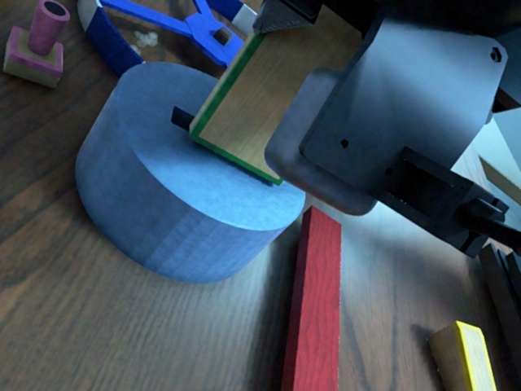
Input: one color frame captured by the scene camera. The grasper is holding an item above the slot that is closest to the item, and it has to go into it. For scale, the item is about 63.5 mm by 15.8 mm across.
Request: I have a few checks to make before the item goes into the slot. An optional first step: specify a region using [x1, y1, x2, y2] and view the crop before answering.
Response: [60, 0, 370, 310]
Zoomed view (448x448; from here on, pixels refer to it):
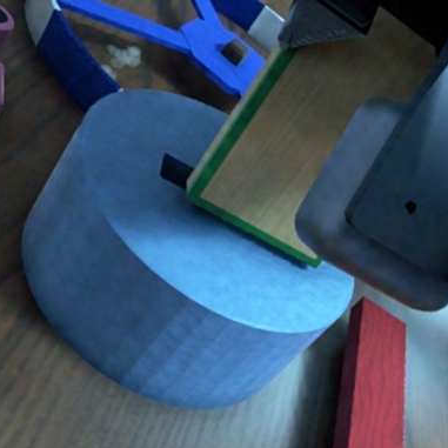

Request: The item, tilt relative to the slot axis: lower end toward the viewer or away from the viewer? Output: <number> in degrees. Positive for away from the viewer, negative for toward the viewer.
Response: -10

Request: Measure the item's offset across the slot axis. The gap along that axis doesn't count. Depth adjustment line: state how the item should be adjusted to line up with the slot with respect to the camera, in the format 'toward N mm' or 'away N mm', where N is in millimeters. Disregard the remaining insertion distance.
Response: away 9.1 mm

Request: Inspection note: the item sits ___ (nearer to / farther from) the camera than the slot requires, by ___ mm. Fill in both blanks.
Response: Nearer to, 9.1 mm

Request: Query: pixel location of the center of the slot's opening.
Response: [230, 200]

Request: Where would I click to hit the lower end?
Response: [252, 227]

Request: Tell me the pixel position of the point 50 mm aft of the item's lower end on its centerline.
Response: [324, 129]

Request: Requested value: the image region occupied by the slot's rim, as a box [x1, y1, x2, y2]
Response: [159, 151, 294, 247]

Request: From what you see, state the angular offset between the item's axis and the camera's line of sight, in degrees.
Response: 68 degrees

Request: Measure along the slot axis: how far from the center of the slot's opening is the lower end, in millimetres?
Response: 2.6 mm

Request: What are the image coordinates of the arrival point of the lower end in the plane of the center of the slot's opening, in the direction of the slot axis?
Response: [249, 231]

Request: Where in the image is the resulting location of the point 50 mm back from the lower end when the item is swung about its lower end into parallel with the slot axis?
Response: [326, 140]
